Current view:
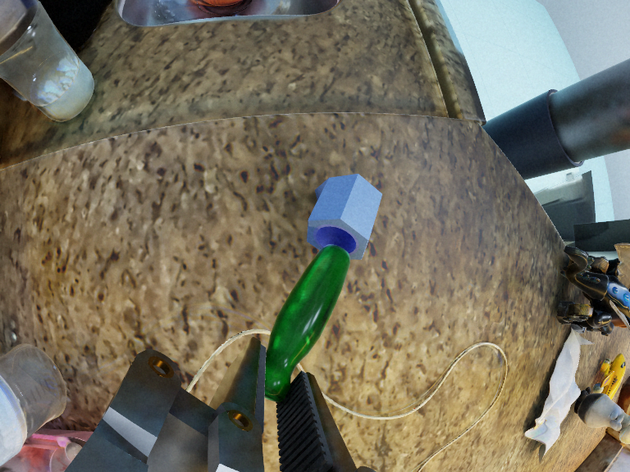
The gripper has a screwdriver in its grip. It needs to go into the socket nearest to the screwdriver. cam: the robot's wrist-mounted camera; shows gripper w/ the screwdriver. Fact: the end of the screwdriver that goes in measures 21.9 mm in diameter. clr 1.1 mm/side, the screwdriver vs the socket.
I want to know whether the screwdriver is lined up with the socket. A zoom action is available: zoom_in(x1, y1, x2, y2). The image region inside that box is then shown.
zoom_in(220, 190, 420, 390)
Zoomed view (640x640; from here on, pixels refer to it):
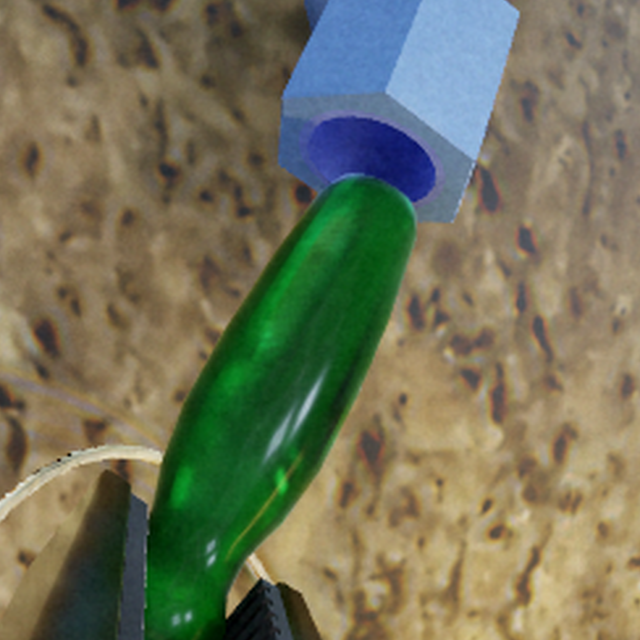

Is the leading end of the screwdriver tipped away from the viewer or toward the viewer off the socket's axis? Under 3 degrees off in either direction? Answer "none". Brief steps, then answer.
If it were straight, the screwdriver would be seen about 56° from end-on
It's seen about 56° from end-on
Its tail end leans 56 - 56 = 0°
Answer: none

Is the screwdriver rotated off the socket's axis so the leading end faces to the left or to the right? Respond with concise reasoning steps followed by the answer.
Leading end at (377, 198)
50 mm back along its center line: (249, 442)
If it were straight, that would be at (276, 456)
The difference has a component of 29.9 px to the left
At about 6.68 px/mm, that's 29.9 / 6.68 = 4.5 mm
Its tail end leans asin(4.5 / 50) = 5° that way, so its leading end points to the right
Answer: Right

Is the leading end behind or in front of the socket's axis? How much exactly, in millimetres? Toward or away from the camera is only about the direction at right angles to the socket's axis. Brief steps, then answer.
Leading end at (377, 198), socket at (370, 162)
Gap along the axis ≈ 6.3 mm
Pushed straight in, it lands at (387, 170)
Its miss has a component of 1.2 px away from the viewer
Scale that way ≈ 3.24 px/mm
Offset = 1.2 / 3.24 = 0.4 mm
Answer: 0.4 mm behind

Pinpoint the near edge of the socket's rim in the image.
(385, 123)

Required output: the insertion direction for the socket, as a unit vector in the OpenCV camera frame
[0.34, -0.75, 0.57]

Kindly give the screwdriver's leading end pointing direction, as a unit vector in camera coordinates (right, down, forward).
[0.42, -0.70, 0.57]
